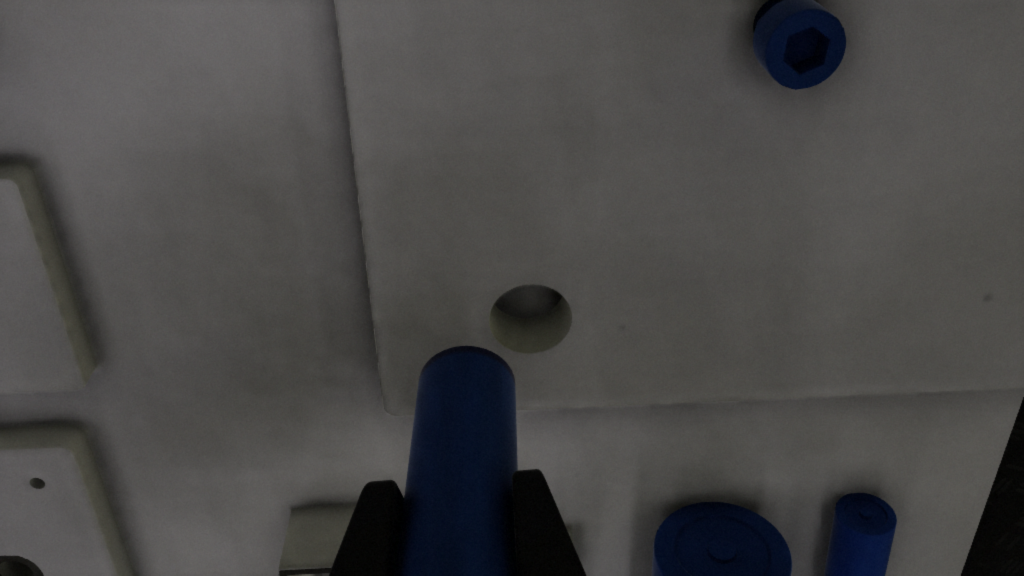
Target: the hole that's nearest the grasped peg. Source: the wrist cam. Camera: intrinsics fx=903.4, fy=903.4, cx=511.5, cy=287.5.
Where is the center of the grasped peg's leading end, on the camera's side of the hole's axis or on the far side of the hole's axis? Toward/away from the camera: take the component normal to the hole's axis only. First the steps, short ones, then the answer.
Leading end at (467, 383), hole at (530, 320)
Gap along the axis ≈ 34.4 mm
Pushed straight in, it lands at (466, 277)
Its miss has a component of 47.0 px towards the camera
Scale that way ≈ 4.2 px/mm
Offset = 47.0 / 4.2 = 11.2 mm
So: camera's side
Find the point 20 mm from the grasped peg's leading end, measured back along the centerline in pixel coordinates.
(463, 466)
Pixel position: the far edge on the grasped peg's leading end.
(470, 421)
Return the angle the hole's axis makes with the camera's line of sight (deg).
34
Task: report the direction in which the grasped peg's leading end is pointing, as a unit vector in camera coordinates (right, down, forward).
[-0.01, -0.52, 0.86]
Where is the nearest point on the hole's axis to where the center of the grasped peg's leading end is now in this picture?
(543, 430)
